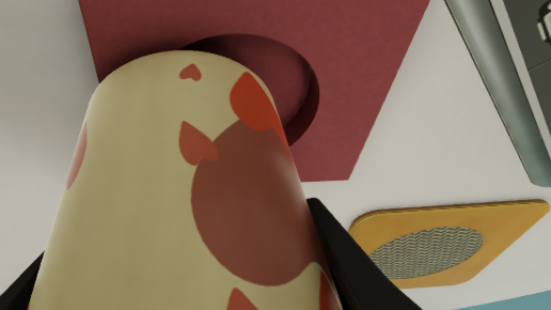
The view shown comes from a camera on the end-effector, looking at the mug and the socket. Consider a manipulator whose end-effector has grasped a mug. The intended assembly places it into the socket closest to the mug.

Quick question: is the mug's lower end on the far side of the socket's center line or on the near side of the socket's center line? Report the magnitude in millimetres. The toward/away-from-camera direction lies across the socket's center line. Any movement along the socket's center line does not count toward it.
near side, 1.8 mm

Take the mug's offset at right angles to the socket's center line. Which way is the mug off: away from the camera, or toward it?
toward

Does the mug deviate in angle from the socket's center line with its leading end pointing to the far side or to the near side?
near side

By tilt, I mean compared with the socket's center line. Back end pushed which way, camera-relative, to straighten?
Toward the camera.

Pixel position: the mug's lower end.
[182, 119]

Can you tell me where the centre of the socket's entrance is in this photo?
[229, 112]

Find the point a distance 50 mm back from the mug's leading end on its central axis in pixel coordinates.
[185, 236]

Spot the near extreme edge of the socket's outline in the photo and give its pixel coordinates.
[227, 34]

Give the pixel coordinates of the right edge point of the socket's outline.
[318, 104]

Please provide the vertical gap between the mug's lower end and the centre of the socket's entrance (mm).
3.7 mm

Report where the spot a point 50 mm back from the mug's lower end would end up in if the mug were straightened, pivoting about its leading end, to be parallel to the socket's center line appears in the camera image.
[183, 230]

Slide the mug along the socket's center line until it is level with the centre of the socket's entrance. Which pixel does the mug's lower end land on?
[182, 113]
